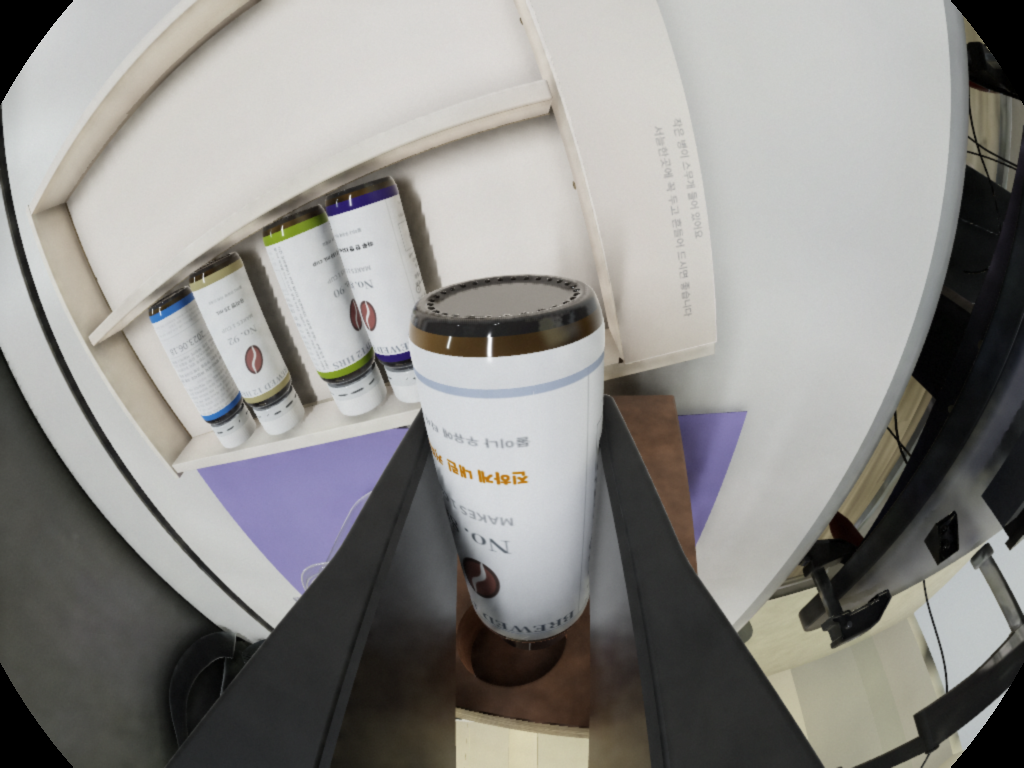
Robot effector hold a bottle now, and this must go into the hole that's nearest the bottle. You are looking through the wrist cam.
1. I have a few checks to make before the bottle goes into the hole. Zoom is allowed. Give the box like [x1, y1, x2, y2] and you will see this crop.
[250, 218, 800, 768]
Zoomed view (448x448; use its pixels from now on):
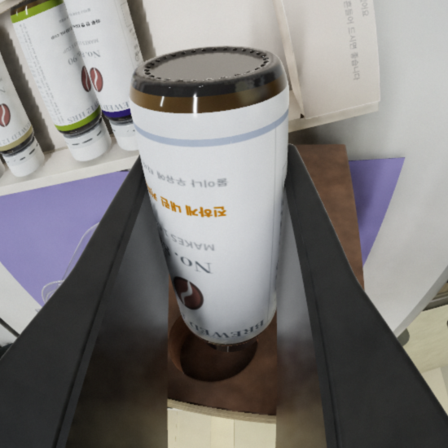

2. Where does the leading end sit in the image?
(230, 324)

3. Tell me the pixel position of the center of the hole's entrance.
(212, 339)

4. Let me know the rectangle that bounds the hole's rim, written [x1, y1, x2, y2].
[167, 301, 257, 381]

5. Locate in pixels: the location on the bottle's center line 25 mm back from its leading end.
(225, 268)

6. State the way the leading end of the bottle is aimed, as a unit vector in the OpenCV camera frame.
[0.08, 0.89, 0.46]

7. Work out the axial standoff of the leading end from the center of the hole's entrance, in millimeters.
11.4 mm

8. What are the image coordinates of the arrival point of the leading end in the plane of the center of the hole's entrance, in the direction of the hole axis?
(234, 337)

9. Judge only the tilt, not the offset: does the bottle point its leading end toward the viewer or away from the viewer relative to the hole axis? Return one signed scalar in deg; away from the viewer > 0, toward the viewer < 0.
-5

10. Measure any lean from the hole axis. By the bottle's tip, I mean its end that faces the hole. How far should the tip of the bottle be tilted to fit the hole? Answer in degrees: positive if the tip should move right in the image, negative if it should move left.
+6°

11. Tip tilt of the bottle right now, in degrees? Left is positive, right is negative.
+6°
